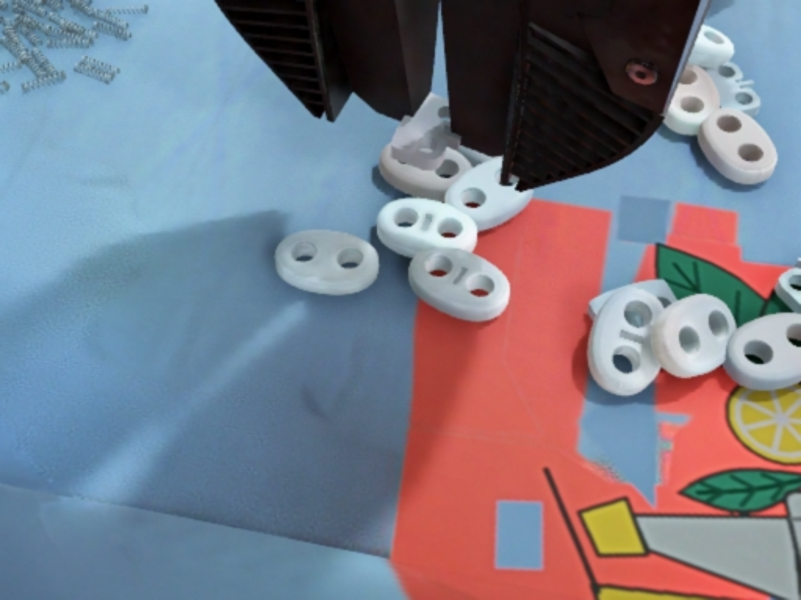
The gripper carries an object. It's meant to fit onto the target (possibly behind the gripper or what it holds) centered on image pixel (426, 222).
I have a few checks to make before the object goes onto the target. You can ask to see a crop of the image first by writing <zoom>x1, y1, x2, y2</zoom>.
<zoom>310, 50, 570, 310</zoom>
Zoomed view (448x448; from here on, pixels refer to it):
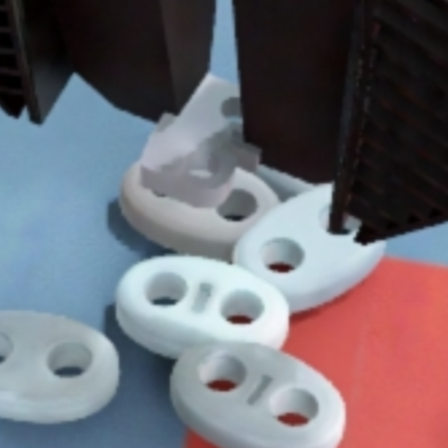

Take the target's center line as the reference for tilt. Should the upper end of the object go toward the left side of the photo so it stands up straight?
Yes

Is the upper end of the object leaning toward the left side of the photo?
No

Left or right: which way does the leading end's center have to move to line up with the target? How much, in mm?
0.4 mm left

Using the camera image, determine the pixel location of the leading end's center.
(208, 152)

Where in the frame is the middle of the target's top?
(202, 298)

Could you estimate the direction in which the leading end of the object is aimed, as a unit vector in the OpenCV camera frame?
[-0.08, 0.60, 0.79]

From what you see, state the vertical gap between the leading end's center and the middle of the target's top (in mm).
25.6

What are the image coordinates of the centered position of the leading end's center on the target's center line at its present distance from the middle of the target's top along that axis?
(205, 153)
